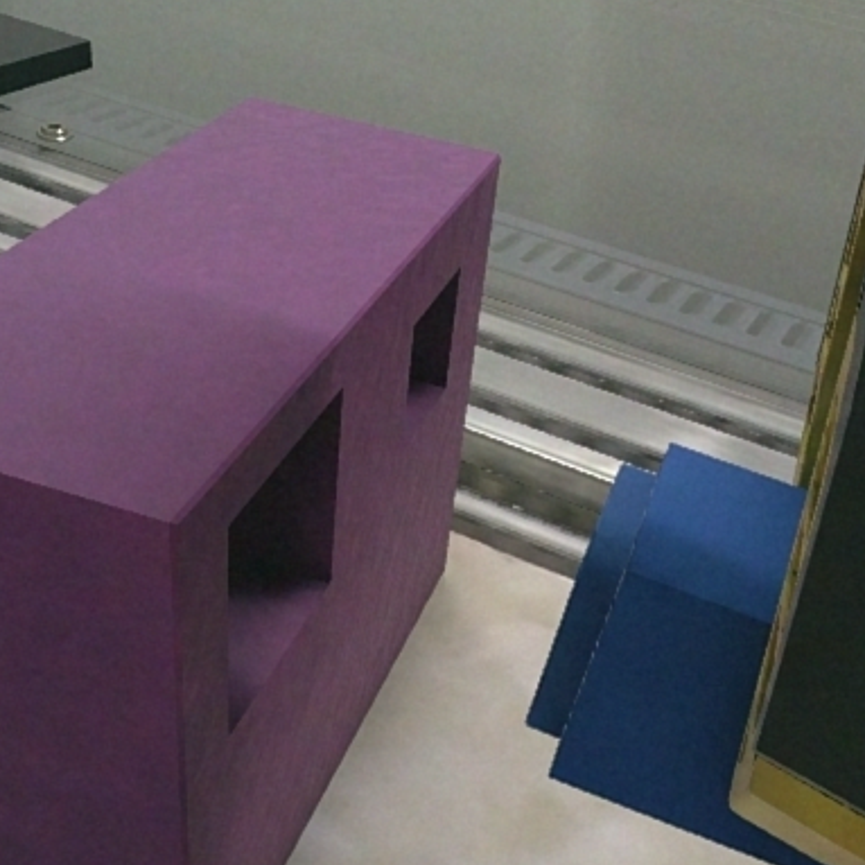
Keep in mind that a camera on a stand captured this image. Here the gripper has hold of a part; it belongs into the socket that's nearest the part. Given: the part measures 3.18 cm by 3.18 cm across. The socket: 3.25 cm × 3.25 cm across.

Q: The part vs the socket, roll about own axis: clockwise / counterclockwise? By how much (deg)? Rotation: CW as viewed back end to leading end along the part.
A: Clockwise, 4°
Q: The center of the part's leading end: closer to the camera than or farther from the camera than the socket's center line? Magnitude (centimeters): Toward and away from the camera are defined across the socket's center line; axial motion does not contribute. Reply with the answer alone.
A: Farther, 0.41 cm
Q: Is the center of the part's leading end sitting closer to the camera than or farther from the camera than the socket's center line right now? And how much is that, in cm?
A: Farther, 0.41 cm
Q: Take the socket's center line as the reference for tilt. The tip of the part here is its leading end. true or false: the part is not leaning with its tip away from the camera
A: true
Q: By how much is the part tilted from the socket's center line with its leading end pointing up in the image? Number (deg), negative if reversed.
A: 4
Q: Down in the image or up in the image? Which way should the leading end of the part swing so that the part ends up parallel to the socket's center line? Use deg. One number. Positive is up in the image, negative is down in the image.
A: -4
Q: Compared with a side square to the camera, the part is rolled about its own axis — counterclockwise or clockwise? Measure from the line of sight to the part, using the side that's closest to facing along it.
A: Counterclockwise
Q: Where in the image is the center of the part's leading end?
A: [573, 591]
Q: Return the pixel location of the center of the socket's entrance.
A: [287, 558]
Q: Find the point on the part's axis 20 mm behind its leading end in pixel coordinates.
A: [728, 648]
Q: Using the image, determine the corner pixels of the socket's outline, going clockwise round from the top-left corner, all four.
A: [343, 385], [330, 582], [228, 737], [228, 526]
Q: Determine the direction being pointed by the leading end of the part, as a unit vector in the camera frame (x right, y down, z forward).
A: [-0.93, -0.34, 0.11]
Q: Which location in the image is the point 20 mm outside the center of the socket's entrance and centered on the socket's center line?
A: [439, 603]
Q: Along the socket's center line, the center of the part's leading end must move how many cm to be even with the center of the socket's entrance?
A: 3.50 cm
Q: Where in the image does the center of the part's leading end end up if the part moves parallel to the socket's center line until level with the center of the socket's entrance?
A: [309, 515]
